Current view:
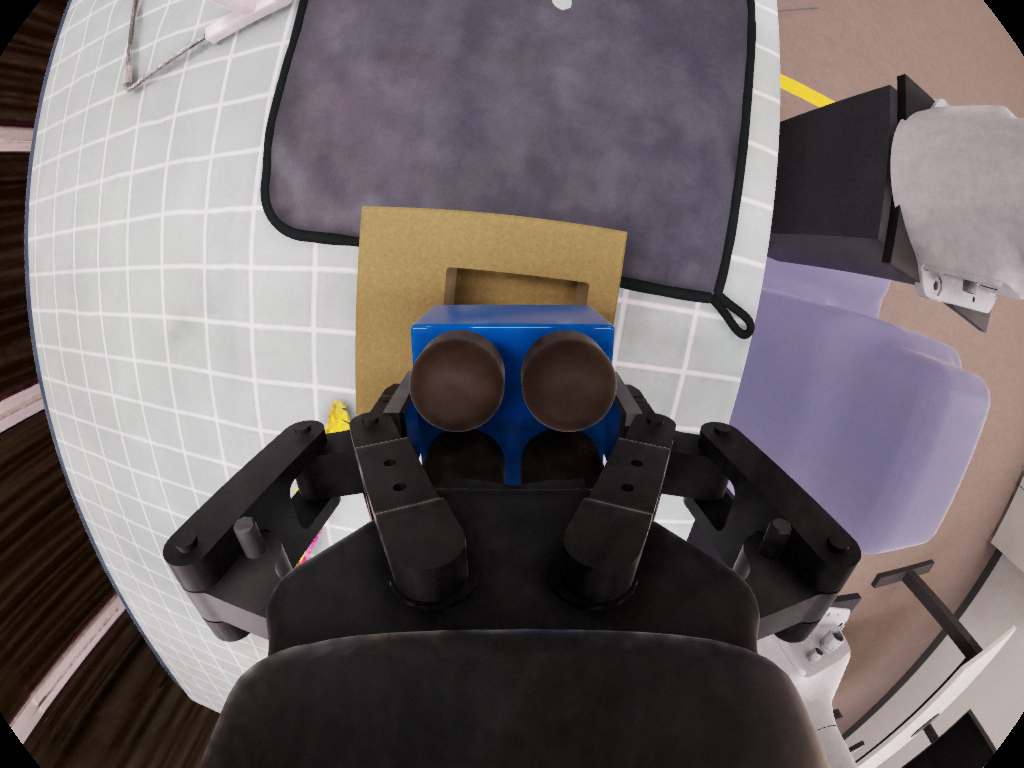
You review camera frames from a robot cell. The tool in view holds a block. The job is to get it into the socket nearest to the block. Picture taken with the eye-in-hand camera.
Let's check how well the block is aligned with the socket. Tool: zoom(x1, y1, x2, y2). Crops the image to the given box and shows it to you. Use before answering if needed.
zoom(270, 190, 620, 540)
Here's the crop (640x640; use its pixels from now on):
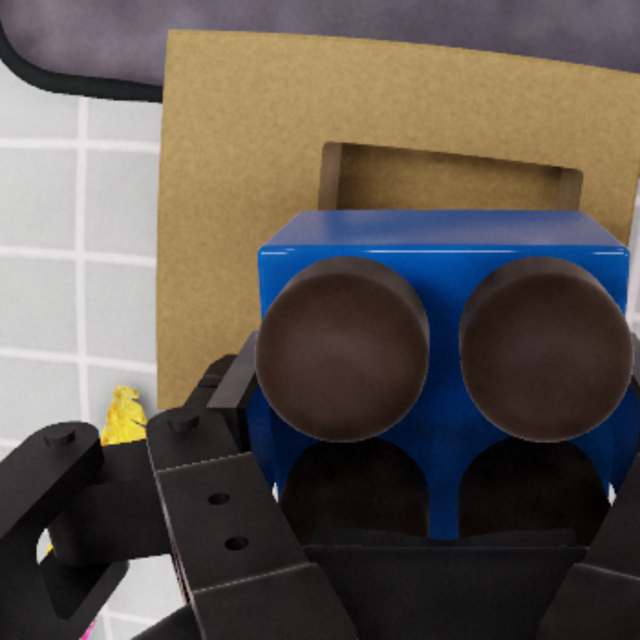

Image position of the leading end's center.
(442, 348)

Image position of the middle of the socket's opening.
(439, 281)

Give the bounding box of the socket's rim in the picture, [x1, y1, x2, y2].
[306, 140, 584, 411]

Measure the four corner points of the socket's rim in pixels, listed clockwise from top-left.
(323, 140), (584, 170), (546, 411), (306, 386)

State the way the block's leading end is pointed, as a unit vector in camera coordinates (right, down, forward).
[-0.01, -0.34, 0.94]

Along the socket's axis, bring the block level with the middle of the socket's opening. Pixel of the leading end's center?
(443, 315)

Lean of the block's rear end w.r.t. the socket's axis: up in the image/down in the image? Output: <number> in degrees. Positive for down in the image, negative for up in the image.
+1

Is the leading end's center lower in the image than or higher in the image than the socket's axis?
lower

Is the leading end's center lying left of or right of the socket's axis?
right

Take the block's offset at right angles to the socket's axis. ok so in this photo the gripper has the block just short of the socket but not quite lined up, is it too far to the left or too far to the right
too far to the right

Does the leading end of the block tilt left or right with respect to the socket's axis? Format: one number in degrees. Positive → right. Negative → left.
-1

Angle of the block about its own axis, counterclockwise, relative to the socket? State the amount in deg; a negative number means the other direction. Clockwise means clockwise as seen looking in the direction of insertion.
+6

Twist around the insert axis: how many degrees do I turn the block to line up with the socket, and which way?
6°, clockwise
